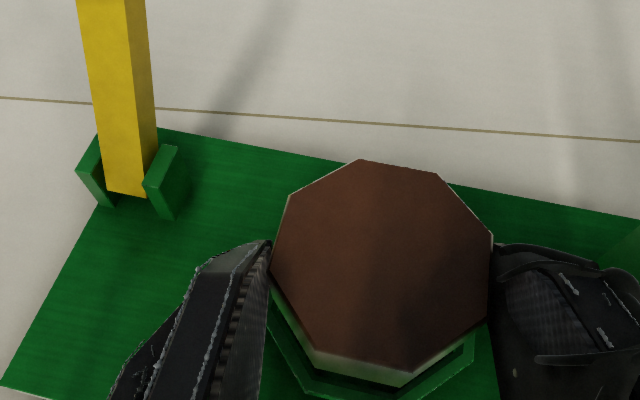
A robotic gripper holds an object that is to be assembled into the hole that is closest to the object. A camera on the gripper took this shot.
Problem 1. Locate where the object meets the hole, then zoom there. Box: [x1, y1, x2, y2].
[180, 50, 530, 400]
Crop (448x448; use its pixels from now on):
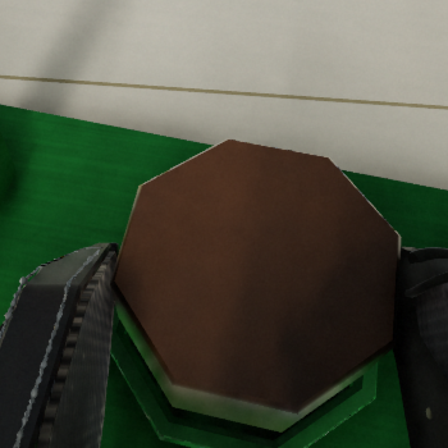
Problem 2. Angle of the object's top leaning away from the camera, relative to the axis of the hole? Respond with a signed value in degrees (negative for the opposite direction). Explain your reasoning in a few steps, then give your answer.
If it were straight, the object would be seen about 22° from end-on
It's seen about 21° from end-on
Its top leans 22 - 21 = 1° toward the camera, so its leading end points away from the camera
So: -1
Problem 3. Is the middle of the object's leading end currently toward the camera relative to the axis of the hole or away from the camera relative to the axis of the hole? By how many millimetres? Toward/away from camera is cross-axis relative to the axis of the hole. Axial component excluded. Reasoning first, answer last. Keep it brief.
Leading end at (248, 297), hole at (245, 311)
Gap along the axis ≈ 12.6 mm
Pushed straight in, it lands at (241, 320)
Its miss has a component of 9.9 px toward the camera
Scale that way ≈ 4.7 px/mm
Offset = 9.9 / 4.7 = 2.1 mm
So: toward, 2.1 mm
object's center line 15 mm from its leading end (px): (256, 264)
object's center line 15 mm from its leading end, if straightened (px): (257, 263)
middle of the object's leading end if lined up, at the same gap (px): (251, 287)
